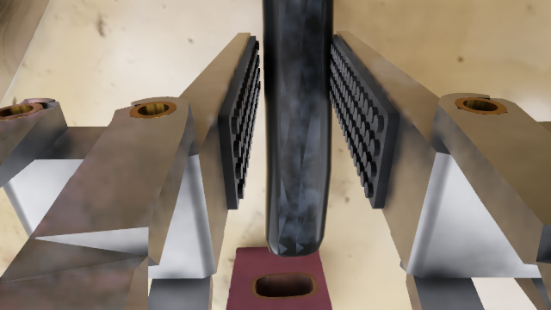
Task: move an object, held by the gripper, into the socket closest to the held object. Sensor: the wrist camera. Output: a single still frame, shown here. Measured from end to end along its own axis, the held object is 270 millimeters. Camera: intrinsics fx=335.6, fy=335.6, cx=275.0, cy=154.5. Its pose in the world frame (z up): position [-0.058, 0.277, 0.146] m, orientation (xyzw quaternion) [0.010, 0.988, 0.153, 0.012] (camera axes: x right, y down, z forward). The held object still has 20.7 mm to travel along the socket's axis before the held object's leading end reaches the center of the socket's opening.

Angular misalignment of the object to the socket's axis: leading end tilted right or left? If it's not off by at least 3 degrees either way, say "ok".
ok
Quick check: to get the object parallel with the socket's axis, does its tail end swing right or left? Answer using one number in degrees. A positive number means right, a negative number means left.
-0.6
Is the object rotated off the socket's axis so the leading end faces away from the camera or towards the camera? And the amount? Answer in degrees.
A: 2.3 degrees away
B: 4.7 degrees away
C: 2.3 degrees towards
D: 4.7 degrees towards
B
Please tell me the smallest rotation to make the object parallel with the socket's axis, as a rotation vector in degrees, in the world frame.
[5, 0, 1]
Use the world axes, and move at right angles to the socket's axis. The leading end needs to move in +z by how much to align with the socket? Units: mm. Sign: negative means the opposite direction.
-3.4
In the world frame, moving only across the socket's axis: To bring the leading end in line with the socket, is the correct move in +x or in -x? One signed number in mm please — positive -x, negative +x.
-4.7
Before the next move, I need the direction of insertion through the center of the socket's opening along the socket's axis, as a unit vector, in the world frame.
[0.00, 1.00, 0.00]
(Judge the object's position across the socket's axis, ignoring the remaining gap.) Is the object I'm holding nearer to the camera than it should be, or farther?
It's nearer than it should be.
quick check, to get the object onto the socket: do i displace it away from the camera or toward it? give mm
away from the camera, 3.3 mm
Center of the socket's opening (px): (284, 285)
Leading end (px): (293, 251)
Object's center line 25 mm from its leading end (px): (294, 201)
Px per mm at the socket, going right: 2.1
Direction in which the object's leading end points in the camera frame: [0.01, 0.93, 0.38]
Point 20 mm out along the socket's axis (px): (283, 248)
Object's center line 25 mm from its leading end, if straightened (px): (293, 199)
